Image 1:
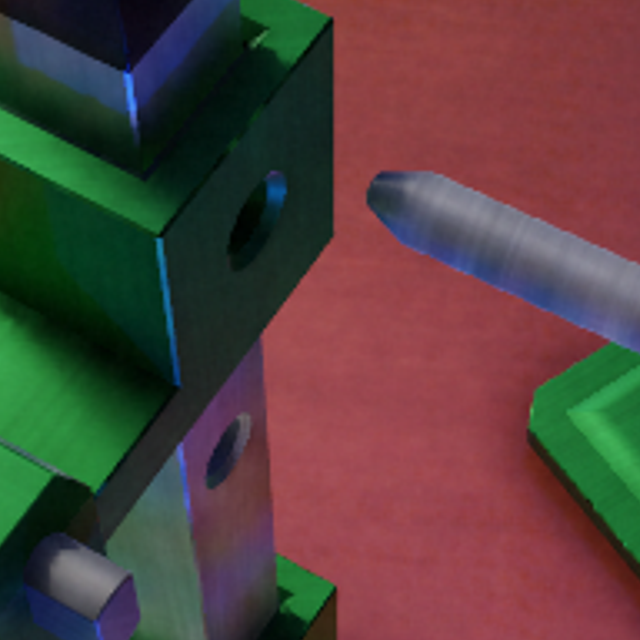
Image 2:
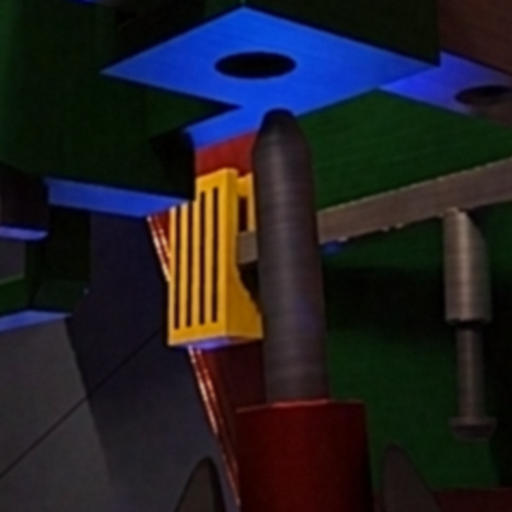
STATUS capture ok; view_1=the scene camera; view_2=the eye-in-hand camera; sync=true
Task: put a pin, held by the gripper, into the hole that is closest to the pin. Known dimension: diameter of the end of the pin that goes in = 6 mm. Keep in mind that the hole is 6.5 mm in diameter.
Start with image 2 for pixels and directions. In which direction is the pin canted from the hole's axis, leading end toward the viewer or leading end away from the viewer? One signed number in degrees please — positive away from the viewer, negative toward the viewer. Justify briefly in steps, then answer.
If it were straight, the pin would be seen about 73° from end-on
It's seen about 72° from end-on
Its tail end leans 73 - 72 = 1° toward the viewer, so its leading end points away from the viewer
Answer: 1
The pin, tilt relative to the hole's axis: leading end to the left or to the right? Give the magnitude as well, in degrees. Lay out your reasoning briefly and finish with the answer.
Leading end at (278, 111)
30 mm back along its center line: (300, 418)
If it were straight, that would be at (289, 419)
The difference has a component of 11.1 px to the right
At about 10.74 px/mm, that's 11.1 / 10.74 = 1.0 mm
Its tail end leans asin(1.0 / 30) = 2° that way, so its leading end points to the left
Answer: left, 2°
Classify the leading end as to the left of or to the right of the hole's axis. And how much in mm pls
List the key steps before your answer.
Leading end at (278, 111), hole at (255, 63)
Gap along the axis ≈ 7.1 mm
Pushed straight in, it lands at (275, 43)
Its miss has a component of 21.3 px to the right
Scale that way ≈ 9.78 px/mm
Offset = 21.3 / 9.78 = 2.2 mm
Answer: right, 2.2 mm
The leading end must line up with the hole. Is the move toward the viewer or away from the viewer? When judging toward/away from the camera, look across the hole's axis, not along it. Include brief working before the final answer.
Image 2: leading end at (278, 111), hole at (255, 63)
Image 1: leading end at (371, 187), hole at (254, 220)
Let g be the gap along the axis, d the offset away from image 2's camera, and s the offset to the right in image 2
s ≈ 2.2 mm
In image 2 it looks 4.7 mm out along the axis: 0.95 g + 0.33 d = 4.7
In image 1 it looks -6.4 mm across the axis (down is positive): 0.98 d - 0.2 s = -6.4
Solving: g = 7.1 mm, d = -6.1 mm
Answer: away
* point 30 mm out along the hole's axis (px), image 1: (593, 392)
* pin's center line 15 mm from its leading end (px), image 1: (545, 266)
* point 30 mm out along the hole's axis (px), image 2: (264, 350)
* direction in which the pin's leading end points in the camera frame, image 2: [-0.07, -0.97, 0.24]
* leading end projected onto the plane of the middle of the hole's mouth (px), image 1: (293, 148)
